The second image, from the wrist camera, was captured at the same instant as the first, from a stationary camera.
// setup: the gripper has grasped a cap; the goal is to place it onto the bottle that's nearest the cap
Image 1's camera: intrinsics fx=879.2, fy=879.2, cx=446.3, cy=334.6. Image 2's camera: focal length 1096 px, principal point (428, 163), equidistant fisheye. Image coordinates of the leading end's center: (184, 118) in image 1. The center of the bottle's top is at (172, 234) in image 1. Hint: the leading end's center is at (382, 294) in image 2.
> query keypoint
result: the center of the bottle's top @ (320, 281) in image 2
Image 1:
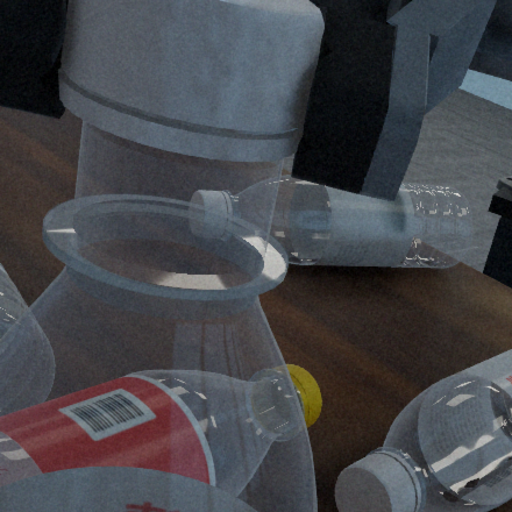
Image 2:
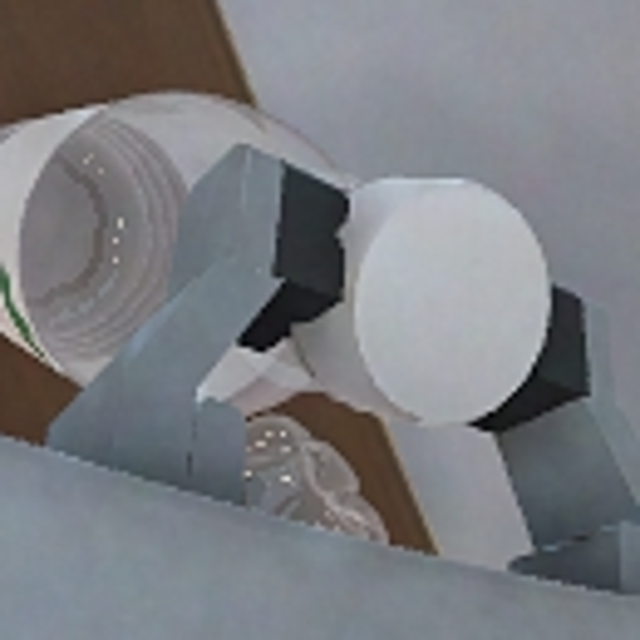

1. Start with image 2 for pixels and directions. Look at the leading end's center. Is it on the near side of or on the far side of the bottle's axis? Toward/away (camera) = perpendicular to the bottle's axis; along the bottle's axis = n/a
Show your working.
Image 2: leading end at (382, 294), bottle at (320, 281)
Image 1: leading end at (184, 118), bottle at (172, 234)
Let g be the gap along the axis, d the offset away from image 2's camera, and s the offset downward in image 2
s ≈ 0.4 mm
In image 2 it looks 8.4 mm out along the axis: 0.47 g + 0.88 d = 8.4
In image 1 it looks 15.5 mm out along the axis: 0.93 g - 0.04 d + 0.37 s = 15.5
Solving: g = 16.5 mm, d = 0.7 mm
Answer: far side

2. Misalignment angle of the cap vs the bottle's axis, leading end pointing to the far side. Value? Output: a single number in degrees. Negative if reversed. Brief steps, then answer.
Leading end at (382, 294)
10 mm back along its center line: (422, 300)
If it were straight, that would be at (422, 301)
The difference has a component of 0.5 px to the near side
At about 6.54 px/mm, that's 0.5 / 6.54 = 0.1 mm
Its rear end leans asin(0.1 / 10) = 1° that way, so its leading end points to the far side
Answer: 1

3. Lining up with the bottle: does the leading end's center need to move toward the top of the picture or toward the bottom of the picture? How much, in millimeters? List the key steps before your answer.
Leading end at (382, 294), bottle at (320, 281)
Gap along the axis ≈ 16.5 mm
Pushed straight on, it lands at (324, 284)
Its miss has a component of 2.9 px toward the bottom of the picture
Scale that way ≈ 6.8 px/mm
Offset = 2.9 / 6.8 = 0.4 mm
Answer: up, 0.4 mm
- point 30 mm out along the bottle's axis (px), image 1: (206, 17)
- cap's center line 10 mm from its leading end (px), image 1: (196, 43)
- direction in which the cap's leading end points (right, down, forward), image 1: [-0.28, 0.87, 0.42]
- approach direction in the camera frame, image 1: [-0.27, 0.87, 0.41]
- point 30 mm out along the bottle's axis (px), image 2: (433, 300)
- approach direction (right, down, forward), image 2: [-0.55, 0.01, 0.83]
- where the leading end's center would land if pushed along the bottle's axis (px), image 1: (167, 232)

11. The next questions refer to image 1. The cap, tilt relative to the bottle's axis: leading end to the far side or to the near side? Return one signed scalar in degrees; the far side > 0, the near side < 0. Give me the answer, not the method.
1
